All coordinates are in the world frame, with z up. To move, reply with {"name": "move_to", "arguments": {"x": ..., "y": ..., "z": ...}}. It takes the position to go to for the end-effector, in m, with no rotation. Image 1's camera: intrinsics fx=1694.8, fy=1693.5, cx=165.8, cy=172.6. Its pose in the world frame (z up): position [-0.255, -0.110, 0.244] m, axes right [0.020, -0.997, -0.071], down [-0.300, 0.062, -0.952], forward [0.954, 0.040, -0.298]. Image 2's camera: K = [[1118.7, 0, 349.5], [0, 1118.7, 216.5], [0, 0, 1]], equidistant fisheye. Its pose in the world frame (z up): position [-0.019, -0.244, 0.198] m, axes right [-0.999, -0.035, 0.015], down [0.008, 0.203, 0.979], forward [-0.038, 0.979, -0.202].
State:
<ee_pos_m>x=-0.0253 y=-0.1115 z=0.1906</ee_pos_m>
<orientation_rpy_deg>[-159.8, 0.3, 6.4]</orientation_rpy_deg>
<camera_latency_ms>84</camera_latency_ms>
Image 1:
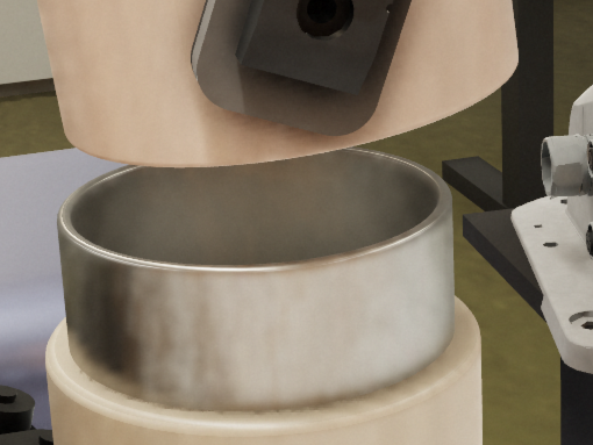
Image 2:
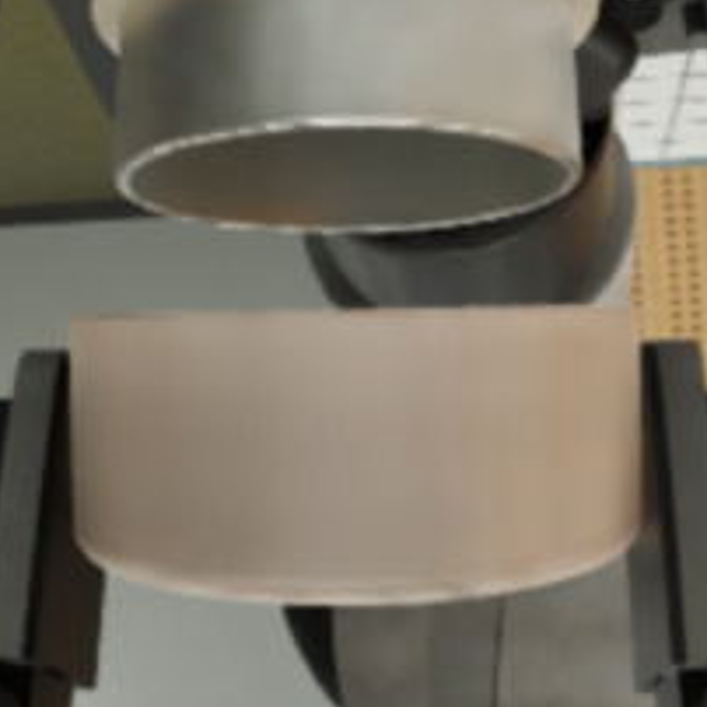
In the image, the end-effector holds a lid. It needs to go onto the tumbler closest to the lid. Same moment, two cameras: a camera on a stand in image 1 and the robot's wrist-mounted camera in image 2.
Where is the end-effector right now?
x=-0.0253 y=-0.1115 z=0.1906
